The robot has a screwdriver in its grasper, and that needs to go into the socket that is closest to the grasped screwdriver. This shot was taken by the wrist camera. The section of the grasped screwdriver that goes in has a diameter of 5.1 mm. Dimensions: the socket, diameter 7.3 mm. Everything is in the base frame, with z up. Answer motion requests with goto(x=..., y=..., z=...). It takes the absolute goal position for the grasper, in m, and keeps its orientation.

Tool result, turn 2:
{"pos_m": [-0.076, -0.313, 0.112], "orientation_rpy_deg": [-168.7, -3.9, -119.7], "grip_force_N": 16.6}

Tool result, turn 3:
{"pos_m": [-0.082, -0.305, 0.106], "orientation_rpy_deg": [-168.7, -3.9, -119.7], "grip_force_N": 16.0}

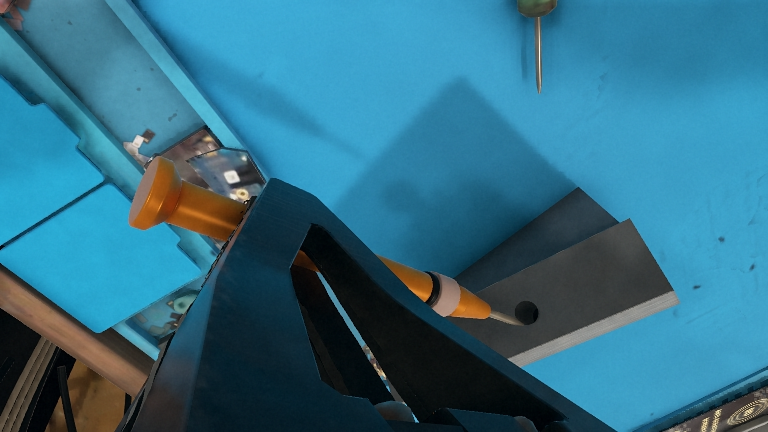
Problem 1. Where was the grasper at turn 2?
[-0.076, -0.313, 0.112]

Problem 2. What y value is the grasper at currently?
-0.305 m
